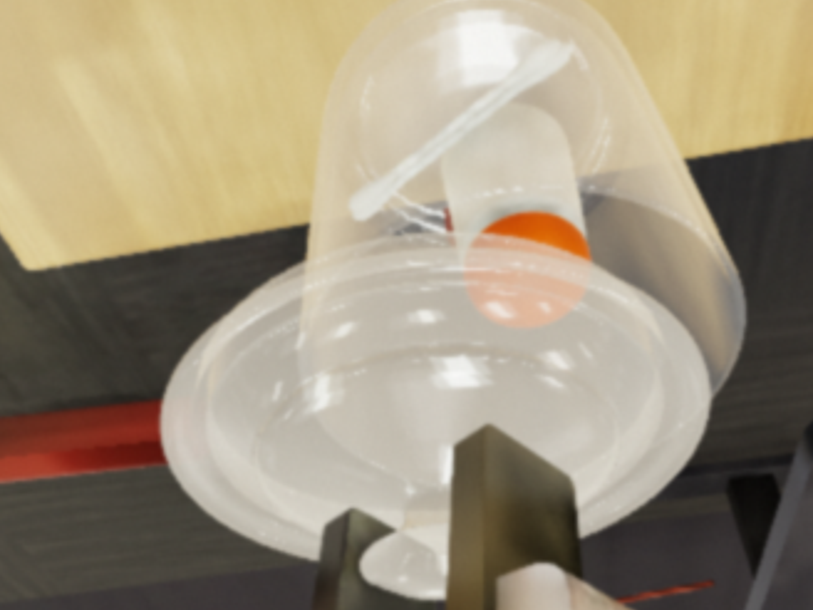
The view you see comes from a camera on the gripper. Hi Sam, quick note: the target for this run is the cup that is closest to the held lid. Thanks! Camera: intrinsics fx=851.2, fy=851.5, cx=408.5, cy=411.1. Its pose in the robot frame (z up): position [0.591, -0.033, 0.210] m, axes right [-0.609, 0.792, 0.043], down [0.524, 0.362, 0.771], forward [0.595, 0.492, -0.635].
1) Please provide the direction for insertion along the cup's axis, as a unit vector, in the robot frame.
[0.00, 0.00, -1.00]

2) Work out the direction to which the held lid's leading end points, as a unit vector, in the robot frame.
[-0.05, -0.04, -1.00]

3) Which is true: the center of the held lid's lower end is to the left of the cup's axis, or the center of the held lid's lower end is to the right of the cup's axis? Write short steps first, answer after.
Leading end at (432, 402), cup at (519, 368)
Gap along the axis ≈ 15.8 mm
Pushed straight in, it lands at (427, 340)
Its miss has a component of 87.6 px to the left
Scale that way ≈ 5.04 px/mm
Offset = 87.6 / 5.04 = 17.4 mm
Answer: Left

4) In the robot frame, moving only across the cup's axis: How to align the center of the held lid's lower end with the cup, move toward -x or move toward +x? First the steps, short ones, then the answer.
Move to the right ≈ 17.4 mm, along [-0.72, 0.70, 0.00]
Move away from the viewer ≈ 11.6 mm, along [0.70, 0.72, 0.00]
x: 17.4 × -0.72 + 11.6 × 0.7 = -4.4 mm
Answer: -x

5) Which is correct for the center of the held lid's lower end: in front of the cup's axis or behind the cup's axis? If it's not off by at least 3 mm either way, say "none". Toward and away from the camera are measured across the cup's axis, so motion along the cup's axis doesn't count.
In front

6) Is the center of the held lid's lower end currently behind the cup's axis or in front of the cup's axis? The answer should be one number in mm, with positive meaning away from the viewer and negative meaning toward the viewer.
-11.6

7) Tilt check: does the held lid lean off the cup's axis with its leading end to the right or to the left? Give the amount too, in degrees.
0 deg

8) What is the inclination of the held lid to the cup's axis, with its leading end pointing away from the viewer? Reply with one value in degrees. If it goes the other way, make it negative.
-4

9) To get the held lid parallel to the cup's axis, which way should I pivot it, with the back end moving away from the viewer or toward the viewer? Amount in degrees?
4 deg toward
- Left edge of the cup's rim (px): (310, 394)
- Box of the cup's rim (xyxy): [307, 190, 737, 487]
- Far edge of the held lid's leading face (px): (454, 511)
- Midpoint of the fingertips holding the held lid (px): (448, 507)
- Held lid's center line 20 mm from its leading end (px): (439, 497)
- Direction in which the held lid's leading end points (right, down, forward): [-0.05, -0.81, 0.58]
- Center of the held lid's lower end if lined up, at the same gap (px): (529, 429)
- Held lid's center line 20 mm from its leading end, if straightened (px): (439, 493)
